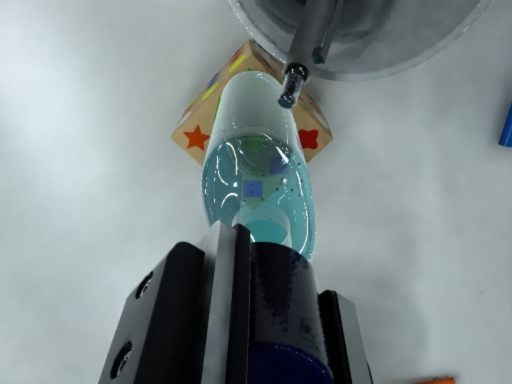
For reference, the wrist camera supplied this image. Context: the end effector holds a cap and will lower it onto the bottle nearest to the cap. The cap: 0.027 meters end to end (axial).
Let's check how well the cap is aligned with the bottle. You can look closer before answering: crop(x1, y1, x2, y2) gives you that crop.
crop(140, 80, 410, 350)
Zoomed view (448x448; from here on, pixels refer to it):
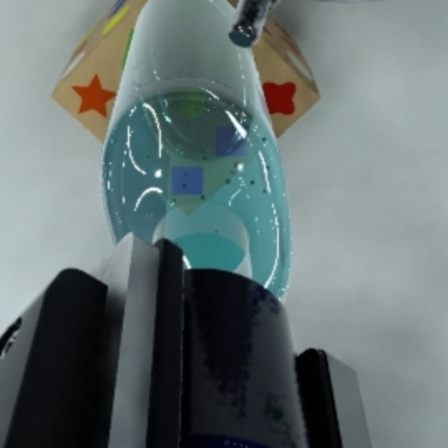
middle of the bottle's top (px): [200, 243]
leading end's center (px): [201, 337]
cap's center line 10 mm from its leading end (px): [201, 396]
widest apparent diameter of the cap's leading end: 181 px
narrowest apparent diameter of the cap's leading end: 133 px
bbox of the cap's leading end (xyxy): [110, 266, 291, 399]
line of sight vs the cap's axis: 44°
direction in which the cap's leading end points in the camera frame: [0.00, -0.54, 0.84]
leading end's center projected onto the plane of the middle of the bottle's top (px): [199, 244]
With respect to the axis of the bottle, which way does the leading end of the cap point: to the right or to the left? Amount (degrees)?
0°
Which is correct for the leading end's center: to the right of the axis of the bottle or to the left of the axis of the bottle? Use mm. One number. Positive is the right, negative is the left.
0
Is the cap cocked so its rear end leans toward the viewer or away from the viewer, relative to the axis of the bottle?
away
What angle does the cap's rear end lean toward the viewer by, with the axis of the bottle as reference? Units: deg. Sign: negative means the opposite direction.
-6
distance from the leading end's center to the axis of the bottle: 0 mm
